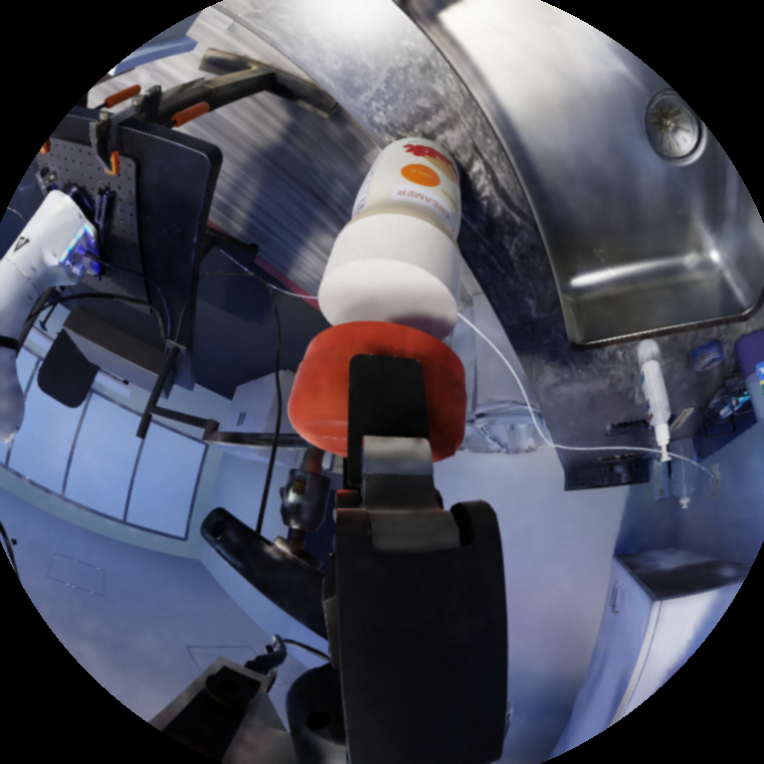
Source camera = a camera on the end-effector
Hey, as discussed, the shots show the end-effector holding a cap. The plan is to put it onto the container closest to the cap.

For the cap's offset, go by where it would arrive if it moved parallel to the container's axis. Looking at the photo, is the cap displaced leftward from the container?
No

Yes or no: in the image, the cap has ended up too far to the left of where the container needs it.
No

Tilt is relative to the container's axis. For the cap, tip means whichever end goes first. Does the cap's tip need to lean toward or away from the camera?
It needs to lean toward the camera.

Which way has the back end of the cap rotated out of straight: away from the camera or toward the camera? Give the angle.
Toward the camera, 3.7°

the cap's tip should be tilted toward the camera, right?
yes

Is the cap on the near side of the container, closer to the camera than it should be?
No

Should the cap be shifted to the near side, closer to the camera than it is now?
Yes

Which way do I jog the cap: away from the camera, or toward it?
toward
